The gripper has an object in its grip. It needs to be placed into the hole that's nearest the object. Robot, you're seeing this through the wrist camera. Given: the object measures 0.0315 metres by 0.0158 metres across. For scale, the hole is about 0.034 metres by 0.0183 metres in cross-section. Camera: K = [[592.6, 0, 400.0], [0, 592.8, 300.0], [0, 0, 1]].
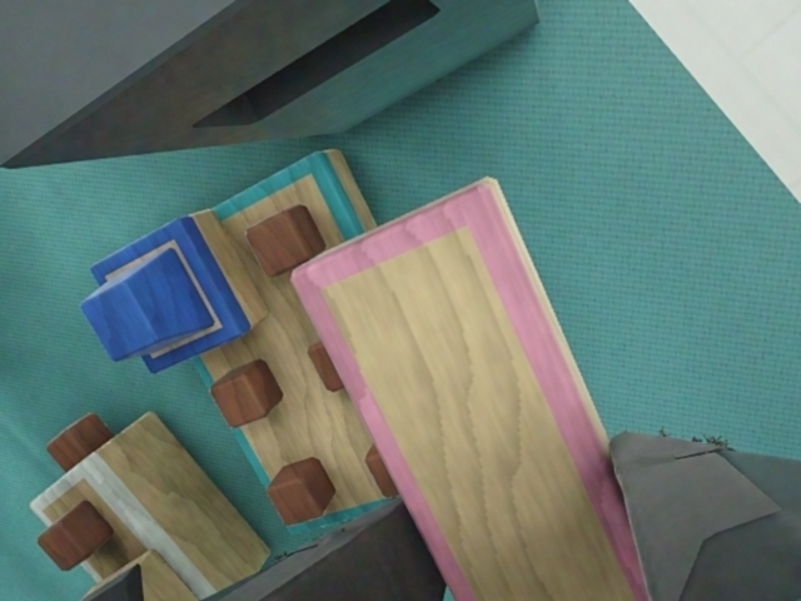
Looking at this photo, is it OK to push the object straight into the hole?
No. Move the object 4 mm toward the camera. Then push it straight in.
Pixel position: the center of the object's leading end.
[391, 222]
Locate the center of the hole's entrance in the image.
[318, 68]
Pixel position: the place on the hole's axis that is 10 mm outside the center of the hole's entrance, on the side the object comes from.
[351, 136]
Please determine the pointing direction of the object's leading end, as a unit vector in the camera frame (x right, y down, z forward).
[-0.43, -0.89, -0.17]
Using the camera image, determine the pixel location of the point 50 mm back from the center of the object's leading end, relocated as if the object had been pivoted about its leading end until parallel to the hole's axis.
[526, 499]
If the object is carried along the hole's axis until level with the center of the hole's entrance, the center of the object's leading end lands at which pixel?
[320, 74]
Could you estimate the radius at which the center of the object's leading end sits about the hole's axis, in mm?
4 mm
